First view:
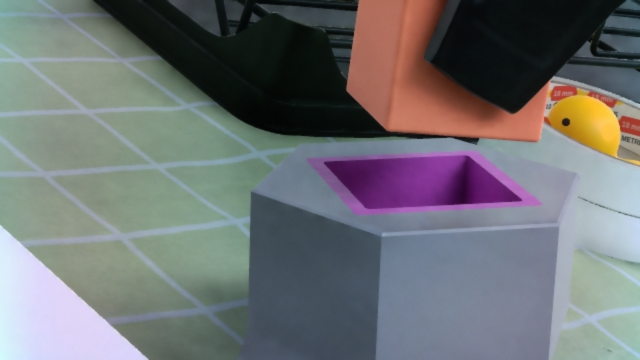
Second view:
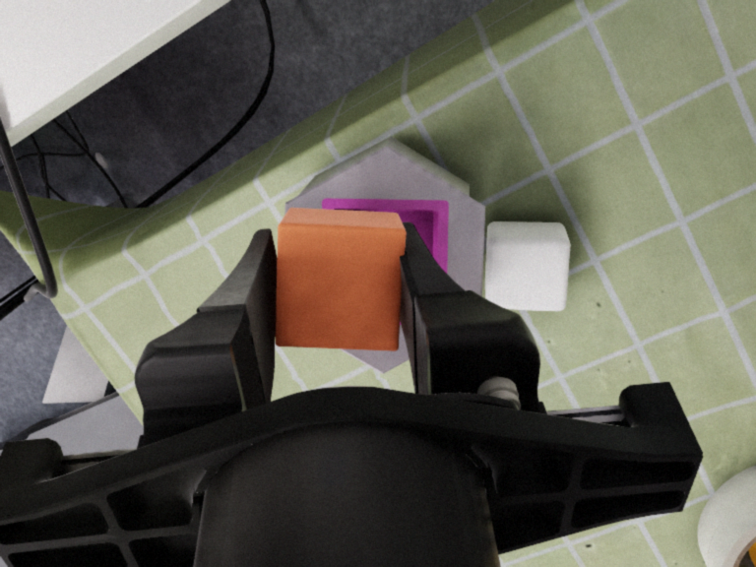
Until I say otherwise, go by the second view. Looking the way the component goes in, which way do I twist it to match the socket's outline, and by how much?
Counterclockwise, 2°

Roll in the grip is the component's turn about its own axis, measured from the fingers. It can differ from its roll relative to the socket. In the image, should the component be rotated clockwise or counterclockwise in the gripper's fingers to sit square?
counterclockwise

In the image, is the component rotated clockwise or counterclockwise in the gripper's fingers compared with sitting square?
clockwise

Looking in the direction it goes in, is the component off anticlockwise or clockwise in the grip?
clockwise

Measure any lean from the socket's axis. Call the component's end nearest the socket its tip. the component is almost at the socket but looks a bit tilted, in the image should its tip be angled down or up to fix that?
its tip should be angled down.

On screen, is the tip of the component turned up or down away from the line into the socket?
up

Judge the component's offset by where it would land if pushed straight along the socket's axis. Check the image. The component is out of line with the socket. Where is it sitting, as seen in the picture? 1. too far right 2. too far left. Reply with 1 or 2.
2

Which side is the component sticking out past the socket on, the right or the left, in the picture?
left

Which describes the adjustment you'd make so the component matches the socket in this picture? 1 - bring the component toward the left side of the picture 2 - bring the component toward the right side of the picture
2

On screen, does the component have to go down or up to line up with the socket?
Down

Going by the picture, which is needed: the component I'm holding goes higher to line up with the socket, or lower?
lower

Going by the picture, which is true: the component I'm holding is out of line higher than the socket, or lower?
higher
